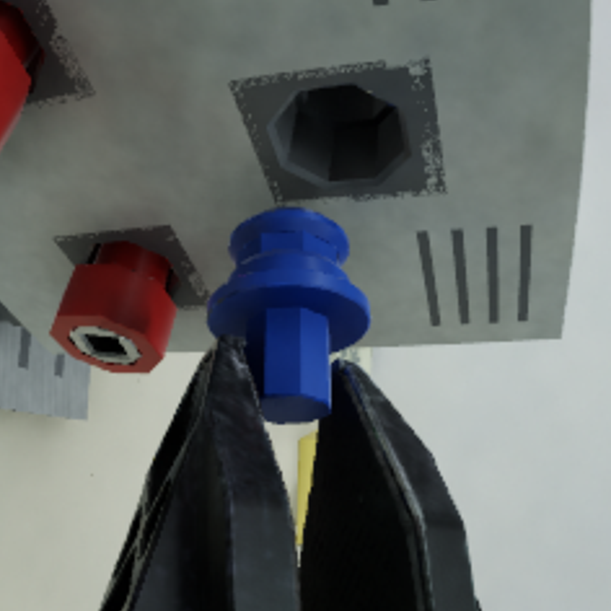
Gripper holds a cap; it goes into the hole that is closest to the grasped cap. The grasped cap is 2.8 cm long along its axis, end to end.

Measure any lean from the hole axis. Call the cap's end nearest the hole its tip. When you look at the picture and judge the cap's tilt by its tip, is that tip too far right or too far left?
The tip is too far left.

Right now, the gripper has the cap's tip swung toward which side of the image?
Left

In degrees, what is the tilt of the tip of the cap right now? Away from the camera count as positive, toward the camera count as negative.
-4°

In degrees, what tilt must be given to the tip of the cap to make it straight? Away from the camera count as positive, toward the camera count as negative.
+4°

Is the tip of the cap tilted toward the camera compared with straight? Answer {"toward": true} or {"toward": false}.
{"toward": true}

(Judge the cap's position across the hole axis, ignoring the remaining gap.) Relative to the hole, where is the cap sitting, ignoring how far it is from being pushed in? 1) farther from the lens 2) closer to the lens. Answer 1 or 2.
1

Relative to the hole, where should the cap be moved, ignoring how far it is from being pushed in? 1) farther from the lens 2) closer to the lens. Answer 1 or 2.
2

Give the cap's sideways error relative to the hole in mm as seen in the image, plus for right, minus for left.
-5 mm
